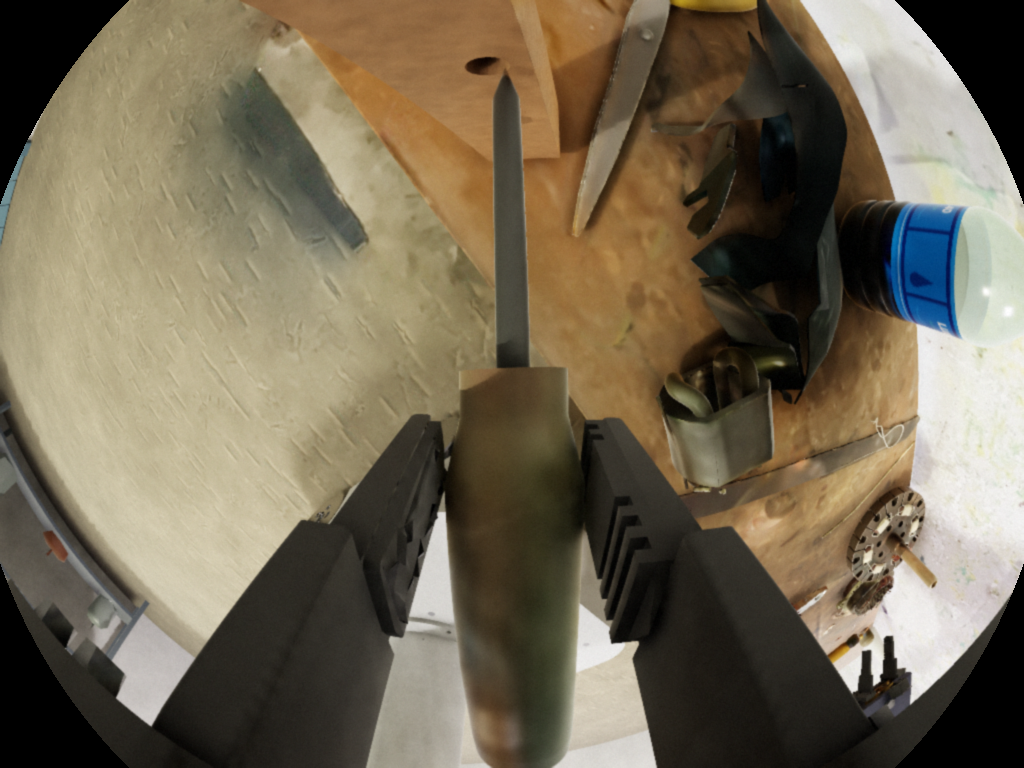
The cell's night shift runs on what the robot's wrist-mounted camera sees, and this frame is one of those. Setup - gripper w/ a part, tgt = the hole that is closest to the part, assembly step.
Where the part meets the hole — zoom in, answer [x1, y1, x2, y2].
[450, 0, 590, 140]
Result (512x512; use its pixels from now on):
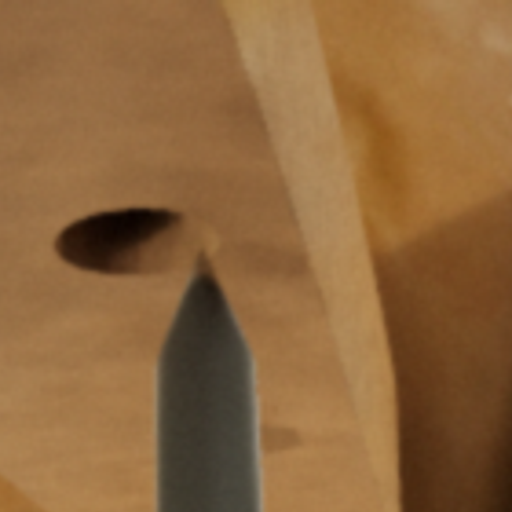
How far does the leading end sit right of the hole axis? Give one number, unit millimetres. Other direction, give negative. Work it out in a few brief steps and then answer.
Leading end at (201, 245), hole at (137, 243)
Gap along the axis ≈ 0.2 mm
Pushed straight in, it lands at (201, 243)
Its miss has a component of 64.6 px right
Scale that way ≈ 15.68 px/mm
Offset = 64.6 / 15.68 = 4.1 mm
=> 4.1
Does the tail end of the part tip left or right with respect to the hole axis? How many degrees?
0 degrees
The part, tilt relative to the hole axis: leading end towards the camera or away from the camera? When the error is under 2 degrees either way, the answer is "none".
Away
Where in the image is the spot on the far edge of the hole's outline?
(139, 275)
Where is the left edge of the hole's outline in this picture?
(53, 247)
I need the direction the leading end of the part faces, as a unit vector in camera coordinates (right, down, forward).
[-0.03, -1.00, 0.00]
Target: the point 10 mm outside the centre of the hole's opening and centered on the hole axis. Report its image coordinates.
(138, 372)
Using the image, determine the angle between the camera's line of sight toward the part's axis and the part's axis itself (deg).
41 degrees
